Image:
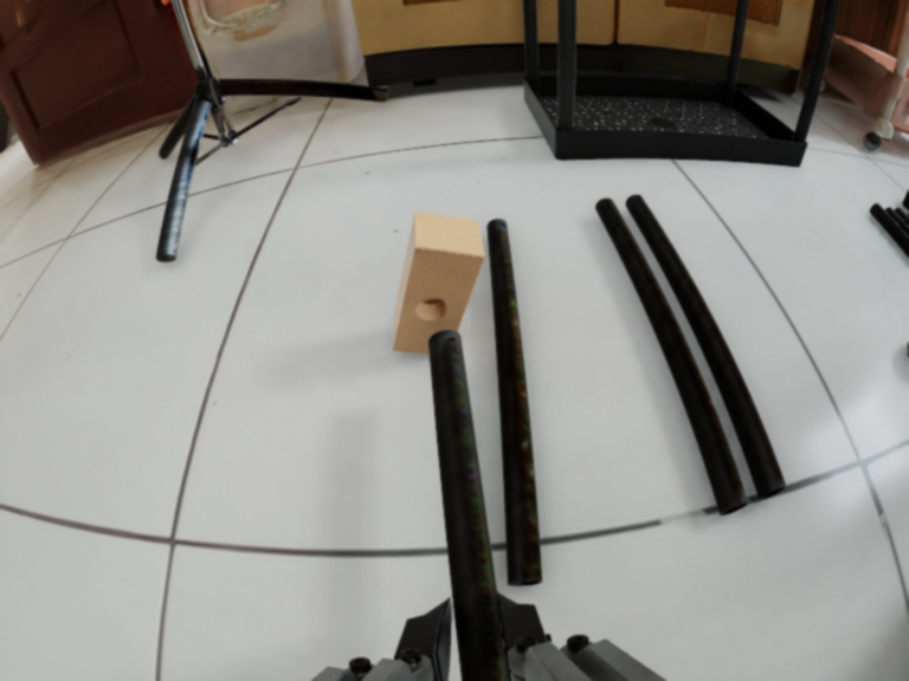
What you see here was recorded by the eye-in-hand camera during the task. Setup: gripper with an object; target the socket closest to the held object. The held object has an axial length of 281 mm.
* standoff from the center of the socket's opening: 27.8 mm
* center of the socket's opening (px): (431, 309)
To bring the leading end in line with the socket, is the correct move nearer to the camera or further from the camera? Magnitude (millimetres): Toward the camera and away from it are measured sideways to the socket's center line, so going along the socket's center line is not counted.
3.7 mm further
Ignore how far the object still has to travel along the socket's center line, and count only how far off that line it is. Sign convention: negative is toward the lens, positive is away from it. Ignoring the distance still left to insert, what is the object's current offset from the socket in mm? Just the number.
-3.7
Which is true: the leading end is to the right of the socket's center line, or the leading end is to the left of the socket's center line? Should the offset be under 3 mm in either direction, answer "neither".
right
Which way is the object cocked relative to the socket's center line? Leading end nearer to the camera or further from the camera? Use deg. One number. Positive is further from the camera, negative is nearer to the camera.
+1.4
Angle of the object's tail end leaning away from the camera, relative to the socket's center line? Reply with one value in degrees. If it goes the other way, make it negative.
-1.4
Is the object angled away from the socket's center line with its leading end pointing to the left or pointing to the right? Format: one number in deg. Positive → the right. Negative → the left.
-1.5
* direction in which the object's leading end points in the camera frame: [-0.10, -0.75, 0.66]
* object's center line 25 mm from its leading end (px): (449, 377)
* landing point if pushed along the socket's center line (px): (442, 304)
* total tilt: 2.1°
